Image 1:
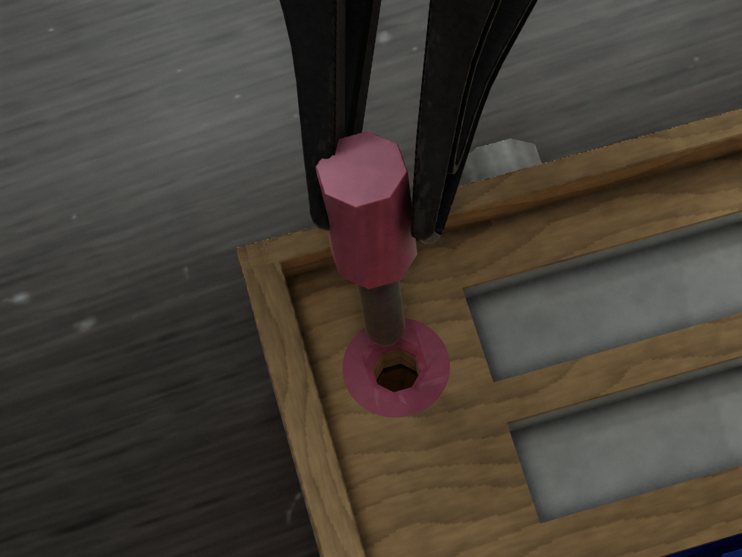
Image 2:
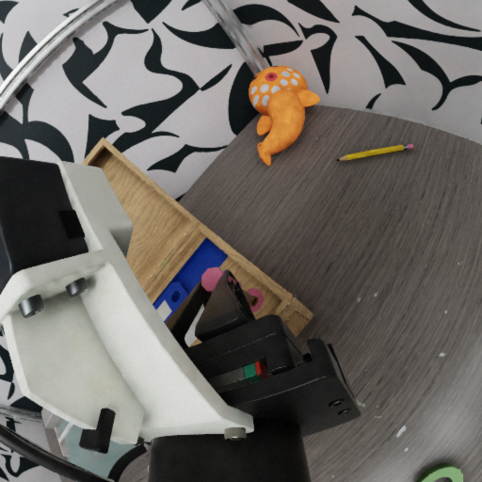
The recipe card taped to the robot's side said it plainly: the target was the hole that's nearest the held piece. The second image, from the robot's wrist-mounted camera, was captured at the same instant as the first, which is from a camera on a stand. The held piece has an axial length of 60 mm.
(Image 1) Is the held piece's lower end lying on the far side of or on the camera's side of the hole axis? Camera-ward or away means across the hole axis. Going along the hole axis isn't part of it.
far side

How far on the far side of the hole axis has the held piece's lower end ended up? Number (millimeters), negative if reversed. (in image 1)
2.5

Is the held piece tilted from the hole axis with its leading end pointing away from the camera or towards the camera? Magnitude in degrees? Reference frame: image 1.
towards, 6°

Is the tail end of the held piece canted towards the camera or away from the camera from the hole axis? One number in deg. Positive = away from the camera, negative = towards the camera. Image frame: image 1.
6

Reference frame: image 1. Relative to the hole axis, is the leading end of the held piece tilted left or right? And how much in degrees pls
right, 1°

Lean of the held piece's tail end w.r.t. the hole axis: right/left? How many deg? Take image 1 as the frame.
left, 1°
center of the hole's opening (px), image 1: (396, 366)
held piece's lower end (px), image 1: (386, 335)
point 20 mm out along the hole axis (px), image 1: (392, 328)
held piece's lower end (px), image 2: (248, 298)
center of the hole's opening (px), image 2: (251, 300)
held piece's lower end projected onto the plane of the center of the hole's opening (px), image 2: (254, 301)
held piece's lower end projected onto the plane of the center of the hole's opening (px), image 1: (388, 356)
